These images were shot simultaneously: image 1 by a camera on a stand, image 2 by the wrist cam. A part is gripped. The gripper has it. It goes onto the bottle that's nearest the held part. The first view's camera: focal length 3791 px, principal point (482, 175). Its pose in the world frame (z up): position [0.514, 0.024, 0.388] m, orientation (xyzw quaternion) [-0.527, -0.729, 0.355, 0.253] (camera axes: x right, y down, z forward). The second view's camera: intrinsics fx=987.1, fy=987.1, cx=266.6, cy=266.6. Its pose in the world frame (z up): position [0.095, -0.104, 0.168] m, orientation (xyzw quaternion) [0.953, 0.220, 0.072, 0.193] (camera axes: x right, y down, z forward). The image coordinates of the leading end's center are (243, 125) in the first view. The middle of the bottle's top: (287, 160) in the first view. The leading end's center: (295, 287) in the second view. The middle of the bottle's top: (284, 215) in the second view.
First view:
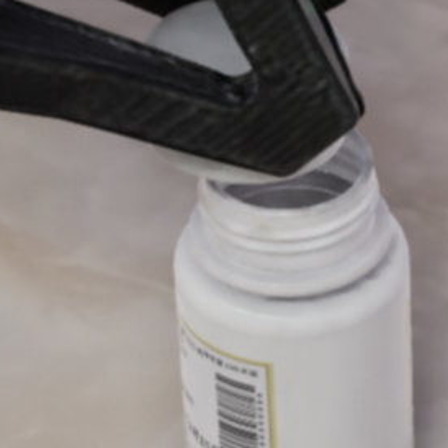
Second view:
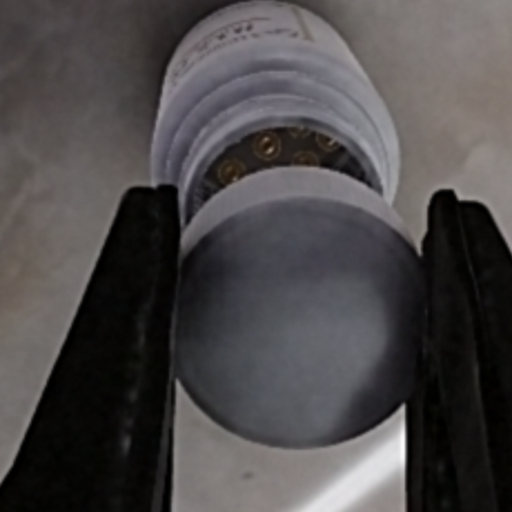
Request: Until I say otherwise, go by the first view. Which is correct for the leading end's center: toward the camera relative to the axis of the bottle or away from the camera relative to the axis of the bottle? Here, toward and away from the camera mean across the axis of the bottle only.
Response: Toward

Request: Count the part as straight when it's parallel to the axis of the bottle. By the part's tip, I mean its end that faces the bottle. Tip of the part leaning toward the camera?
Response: Yes

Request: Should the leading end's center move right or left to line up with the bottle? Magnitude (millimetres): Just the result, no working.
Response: Right, 6 mm

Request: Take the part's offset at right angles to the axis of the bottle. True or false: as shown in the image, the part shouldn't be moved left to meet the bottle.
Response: True
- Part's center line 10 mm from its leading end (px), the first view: (245, 66)
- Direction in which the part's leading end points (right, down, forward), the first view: [-0.07, 0.81, 0.58]
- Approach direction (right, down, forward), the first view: [0.00, 0.79, 0.62]
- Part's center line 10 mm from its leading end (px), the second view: (300, 320)
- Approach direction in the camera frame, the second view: [-0.05, -0.40, 0.91]
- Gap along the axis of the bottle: 8 mm
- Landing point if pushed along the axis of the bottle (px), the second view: (290, 261)
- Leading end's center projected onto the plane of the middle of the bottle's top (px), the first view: (246, 167)

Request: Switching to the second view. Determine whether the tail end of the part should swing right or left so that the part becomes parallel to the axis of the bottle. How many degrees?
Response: Right, 1.0°

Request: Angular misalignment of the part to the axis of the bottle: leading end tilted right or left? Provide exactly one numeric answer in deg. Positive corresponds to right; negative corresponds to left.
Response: +1.0
